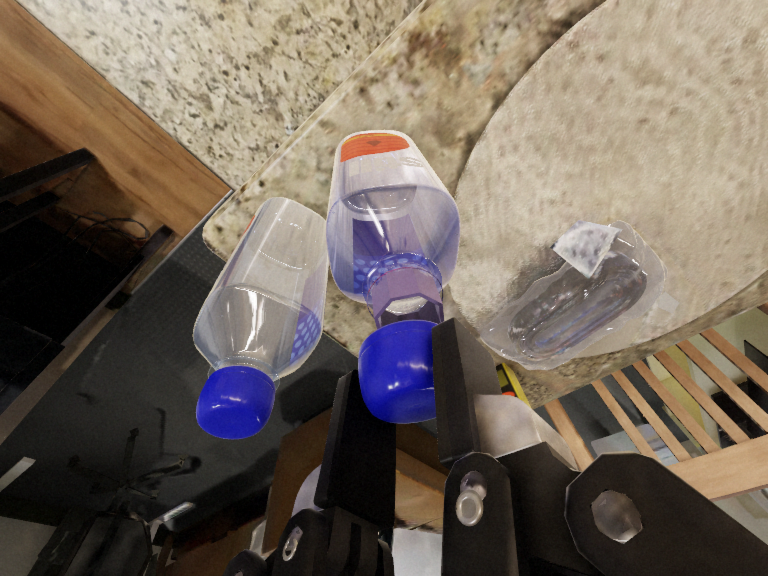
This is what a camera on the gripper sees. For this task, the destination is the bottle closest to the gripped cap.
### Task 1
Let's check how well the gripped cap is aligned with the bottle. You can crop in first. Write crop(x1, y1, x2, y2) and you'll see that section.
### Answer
crop(280, 240, 500, 460)
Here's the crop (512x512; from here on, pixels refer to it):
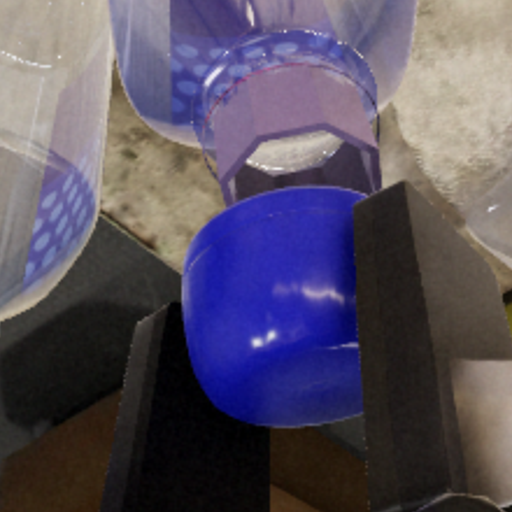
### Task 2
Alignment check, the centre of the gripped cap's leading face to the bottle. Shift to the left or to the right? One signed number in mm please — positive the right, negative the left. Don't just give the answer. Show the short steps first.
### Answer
Leading end at [292, 248], bottle at [302, 189]
Gap along the axis ≈ 12.4 mm
Pushed straight on, it lands at [280, 189]
Its miss has a component of 21.5 px to the left
Scale that way ≈ 6.43 px/mm
Offset = 21.5 / 6.43 = 3.3 mm
Final answer: 3.3
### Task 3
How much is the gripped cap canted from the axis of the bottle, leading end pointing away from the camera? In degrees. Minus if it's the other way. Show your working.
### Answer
If it were straight, the gripped cap would be seen about 48° from end-on
It's seen about 58° from end-on
Its back end leans 58 - 48 = 10° further from the camera, so its leading end points nearer to the camera
Final answer: -10
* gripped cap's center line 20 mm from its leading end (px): [318, 385]
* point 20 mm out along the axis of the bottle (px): [325, 290]
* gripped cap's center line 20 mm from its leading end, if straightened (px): [315, 371]
